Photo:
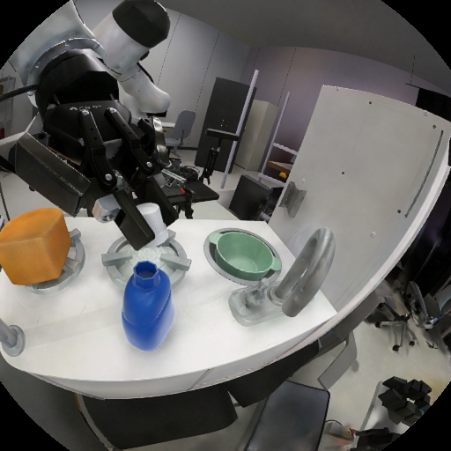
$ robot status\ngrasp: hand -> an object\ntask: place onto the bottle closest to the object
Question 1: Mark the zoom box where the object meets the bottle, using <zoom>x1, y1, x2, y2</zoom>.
<zoom>80, 170, 210, 300</zoom>
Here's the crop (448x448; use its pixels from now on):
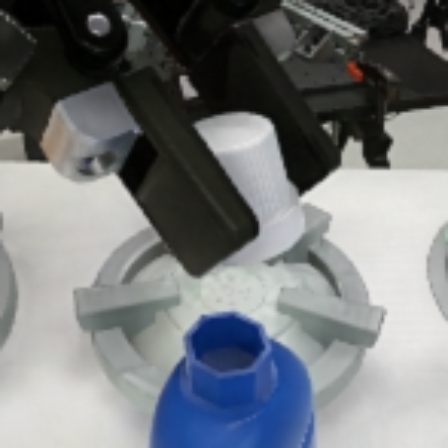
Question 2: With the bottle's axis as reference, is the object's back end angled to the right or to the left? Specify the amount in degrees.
left, 13 deg
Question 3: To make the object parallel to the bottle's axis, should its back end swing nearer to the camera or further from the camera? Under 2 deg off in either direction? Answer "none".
nearer
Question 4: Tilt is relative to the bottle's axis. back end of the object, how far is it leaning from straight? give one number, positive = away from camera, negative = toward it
+8°
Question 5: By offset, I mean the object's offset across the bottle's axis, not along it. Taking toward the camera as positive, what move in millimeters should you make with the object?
11.2 mm
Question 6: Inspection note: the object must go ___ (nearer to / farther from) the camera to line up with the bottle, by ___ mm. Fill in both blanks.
Nearer to, 11.2 mm
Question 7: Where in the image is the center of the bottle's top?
(227, 342)
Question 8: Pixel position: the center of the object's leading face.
(246, 232)
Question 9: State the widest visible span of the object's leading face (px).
117 px
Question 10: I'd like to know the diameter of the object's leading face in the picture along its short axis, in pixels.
61 px
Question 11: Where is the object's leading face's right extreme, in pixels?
(305, 223)
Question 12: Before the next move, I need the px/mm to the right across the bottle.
4.5
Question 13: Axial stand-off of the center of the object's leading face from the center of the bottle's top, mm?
22.4 mm
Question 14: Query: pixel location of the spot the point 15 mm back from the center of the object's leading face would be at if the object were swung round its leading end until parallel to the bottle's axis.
(250, 173)
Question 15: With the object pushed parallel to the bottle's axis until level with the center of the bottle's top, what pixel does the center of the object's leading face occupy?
(244, 306)
